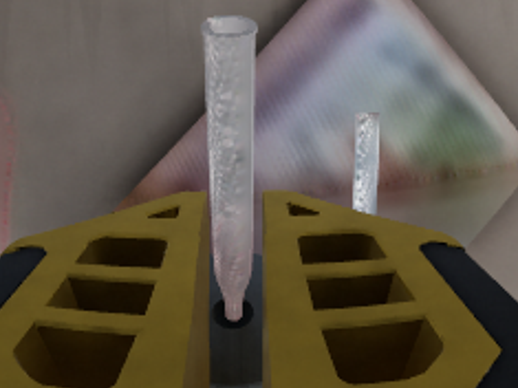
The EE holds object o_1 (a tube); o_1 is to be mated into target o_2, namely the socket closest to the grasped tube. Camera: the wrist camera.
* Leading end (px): (233, 314)
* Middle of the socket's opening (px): (232, 312)
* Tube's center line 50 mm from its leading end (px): (230, 104)
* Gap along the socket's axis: 3 mm
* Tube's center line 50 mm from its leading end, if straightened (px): (231, 105)
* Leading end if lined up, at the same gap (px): (232, 305)
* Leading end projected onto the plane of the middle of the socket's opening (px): (233, 320)
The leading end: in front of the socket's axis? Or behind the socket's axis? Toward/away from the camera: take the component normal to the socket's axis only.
In front
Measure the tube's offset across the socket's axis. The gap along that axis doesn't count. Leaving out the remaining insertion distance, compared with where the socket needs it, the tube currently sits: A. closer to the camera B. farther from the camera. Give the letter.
A
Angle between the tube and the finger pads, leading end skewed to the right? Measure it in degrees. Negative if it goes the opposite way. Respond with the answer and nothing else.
0
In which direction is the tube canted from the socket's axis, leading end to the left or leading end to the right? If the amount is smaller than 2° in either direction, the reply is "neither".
neither
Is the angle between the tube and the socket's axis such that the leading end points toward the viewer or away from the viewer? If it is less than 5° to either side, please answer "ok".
ok
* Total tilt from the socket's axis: 0°
